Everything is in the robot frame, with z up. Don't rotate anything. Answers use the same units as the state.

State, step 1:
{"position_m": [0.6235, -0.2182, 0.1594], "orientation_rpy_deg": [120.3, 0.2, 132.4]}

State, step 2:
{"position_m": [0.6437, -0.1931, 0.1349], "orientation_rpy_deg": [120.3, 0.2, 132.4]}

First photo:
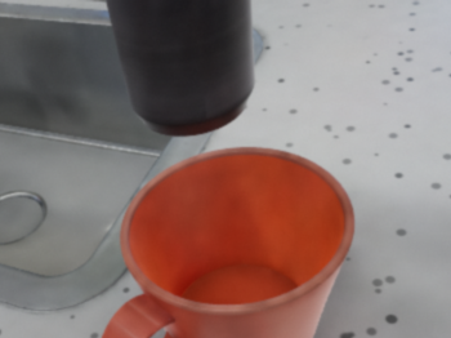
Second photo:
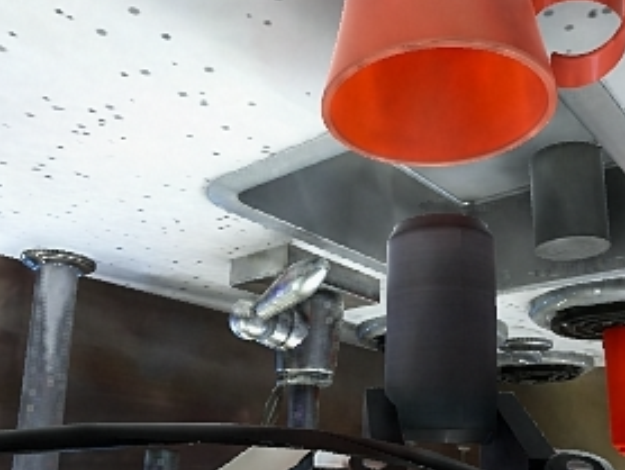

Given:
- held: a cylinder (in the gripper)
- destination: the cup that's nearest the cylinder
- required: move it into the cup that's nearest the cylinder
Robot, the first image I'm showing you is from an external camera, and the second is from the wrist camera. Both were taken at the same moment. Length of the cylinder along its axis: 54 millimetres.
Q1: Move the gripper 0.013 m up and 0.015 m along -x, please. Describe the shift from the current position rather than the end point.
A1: [-0.0150, 0.0000, 0.0130]
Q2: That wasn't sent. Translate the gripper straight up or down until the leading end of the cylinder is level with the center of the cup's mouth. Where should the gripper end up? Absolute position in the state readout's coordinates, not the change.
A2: [0.6437, -0.1931, 0.1089]
